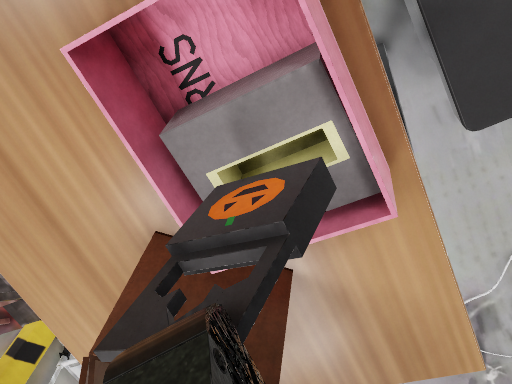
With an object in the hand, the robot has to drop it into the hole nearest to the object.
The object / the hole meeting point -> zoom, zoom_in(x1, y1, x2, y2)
zoom_in(130, 50, 410, 330)
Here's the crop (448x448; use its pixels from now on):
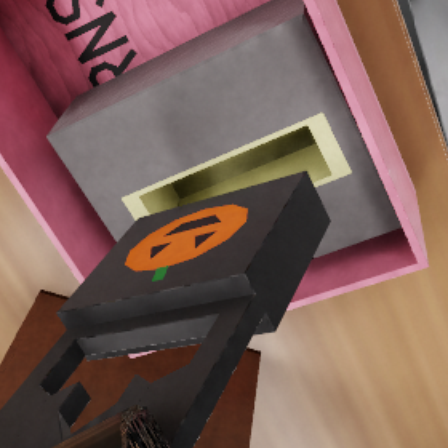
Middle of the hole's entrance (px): [232, 186]
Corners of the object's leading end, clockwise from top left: [138, 217], [307, 169], [331, 221], [163, 261]
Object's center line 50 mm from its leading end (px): [160, 317]
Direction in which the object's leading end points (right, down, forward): [0.39, -0.53, 0.76]
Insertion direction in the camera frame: [0.14, -0.52, 0.84]
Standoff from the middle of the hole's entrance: 30.4 mm
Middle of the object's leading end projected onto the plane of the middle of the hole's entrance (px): [239, 174]
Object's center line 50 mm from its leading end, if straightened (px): [206, 317]
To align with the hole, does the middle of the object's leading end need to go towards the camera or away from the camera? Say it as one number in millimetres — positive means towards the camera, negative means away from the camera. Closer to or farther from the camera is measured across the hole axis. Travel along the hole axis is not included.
-4.9
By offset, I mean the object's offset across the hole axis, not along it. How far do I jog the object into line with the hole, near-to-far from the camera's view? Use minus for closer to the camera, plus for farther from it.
+4.9 mm
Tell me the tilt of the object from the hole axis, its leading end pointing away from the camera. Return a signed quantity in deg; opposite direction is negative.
-6
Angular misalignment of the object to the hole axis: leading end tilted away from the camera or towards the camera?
Towards
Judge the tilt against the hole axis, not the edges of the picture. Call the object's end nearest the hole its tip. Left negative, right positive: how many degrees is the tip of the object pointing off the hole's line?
14°
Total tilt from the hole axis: 15°
